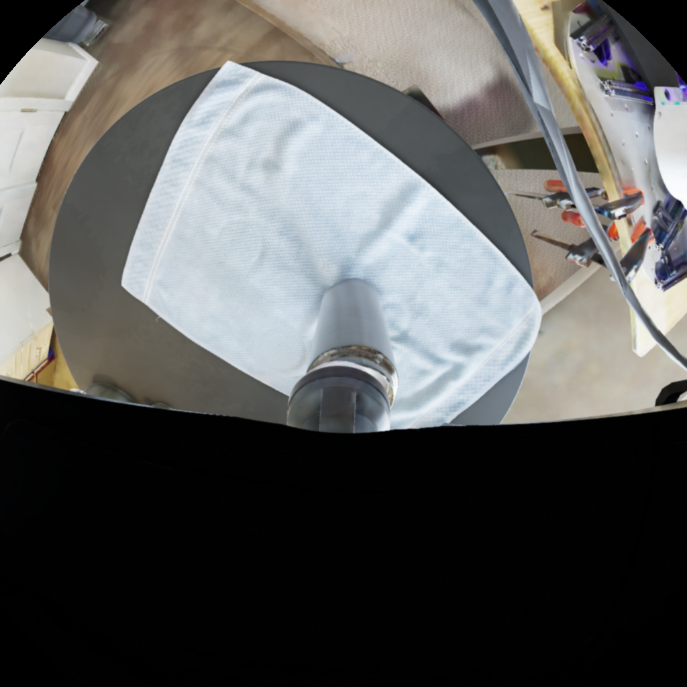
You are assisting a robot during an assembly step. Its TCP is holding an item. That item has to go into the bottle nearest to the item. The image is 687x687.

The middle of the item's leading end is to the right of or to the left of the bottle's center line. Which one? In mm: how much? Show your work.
Leading end at [339, 395], bottle at [351, 399]
Gap along the axis ≈ 4.7 mm
Pushed straight in, it lands at [339, 392]
Its miss has a component of 12.2 px to the left
Scale that way ≈ 1.17 px/mm
Offset = 12.2 / 1.17 = 10.4 mm
So: 10.4 mm left

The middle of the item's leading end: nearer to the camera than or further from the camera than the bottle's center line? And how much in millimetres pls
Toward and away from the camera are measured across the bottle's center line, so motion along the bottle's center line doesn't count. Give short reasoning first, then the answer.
Leading end at [339, 395], bottle at [351, 399]
Gap along the axis ≈ 4.7 mm
Pushed straight in, it lands at [339, 392]
Its miss has a component of 7.0 px nearer to the camera
Scale that way ≈ 0.89 px/mm
Offset = 7.0 / 0.89 = 7.9 mm
So: 7.9 mm nearer

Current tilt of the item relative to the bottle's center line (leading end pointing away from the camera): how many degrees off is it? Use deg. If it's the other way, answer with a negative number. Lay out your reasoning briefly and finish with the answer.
Leading end at [339, 395]
30 mm back along its center line: [338, 418]
If it were straight, that would be at [338, 421]
The difference has a component of 2.3 px nearer to the camera
At about 0.93 px/mm, that's 2.3 / 0.93 = 2.5 mm
Its back end leans asin(2.5 / 30) = 5° that way, so its leading end points further from the camera
So: 5

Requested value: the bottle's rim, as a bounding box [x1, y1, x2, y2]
[311, 366, 392, 426]

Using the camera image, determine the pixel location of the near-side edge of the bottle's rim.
[352, 365]

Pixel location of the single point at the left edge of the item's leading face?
[299, 394]

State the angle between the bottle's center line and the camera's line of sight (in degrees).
41

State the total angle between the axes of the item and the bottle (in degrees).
5
